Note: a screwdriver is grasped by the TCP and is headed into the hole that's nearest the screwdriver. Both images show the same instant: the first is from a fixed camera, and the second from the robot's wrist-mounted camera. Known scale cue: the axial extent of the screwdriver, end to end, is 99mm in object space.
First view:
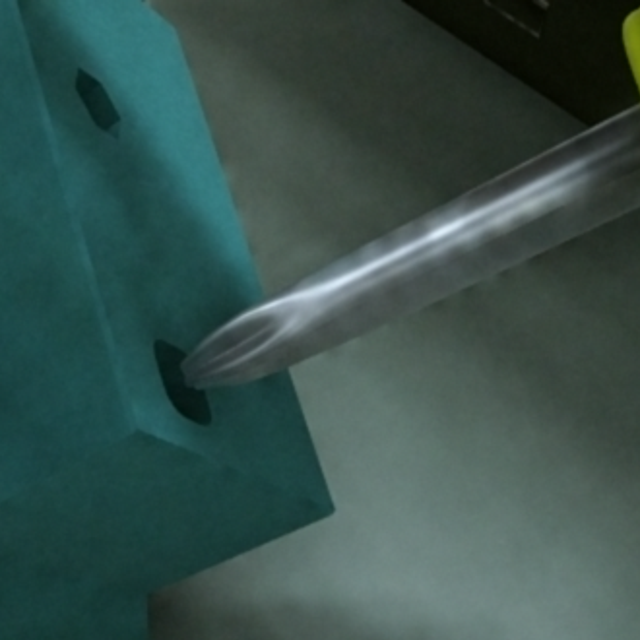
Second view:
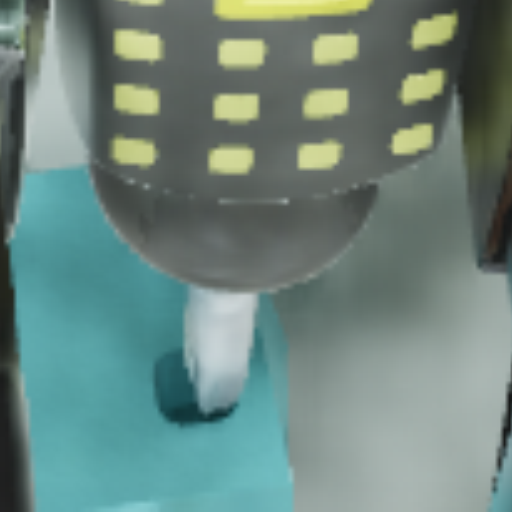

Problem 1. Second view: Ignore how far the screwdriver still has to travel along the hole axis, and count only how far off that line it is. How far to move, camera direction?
2.5 mm away from the camera.
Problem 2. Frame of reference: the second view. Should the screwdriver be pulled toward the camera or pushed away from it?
pushed
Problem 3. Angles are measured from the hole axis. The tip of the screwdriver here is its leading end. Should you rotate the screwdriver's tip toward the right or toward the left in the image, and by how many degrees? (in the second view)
Toward the right, 3°
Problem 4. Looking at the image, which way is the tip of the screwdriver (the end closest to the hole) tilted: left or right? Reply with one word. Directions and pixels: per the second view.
left
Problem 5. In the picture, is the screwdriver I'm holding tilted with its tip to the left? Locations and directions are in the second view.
Yes
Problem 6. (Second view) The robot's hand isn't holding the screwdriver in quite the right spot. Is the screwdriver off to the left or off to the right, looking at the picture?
It's off to the right.
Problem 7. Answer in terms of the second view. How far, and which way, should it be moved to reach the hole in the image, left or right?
1.6 mm left
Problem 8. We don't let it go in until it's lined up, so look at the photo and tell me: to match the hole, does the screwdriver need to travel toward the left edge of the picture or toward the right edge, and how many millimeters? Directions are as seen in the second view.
Toward the left edge, 1.6 mm
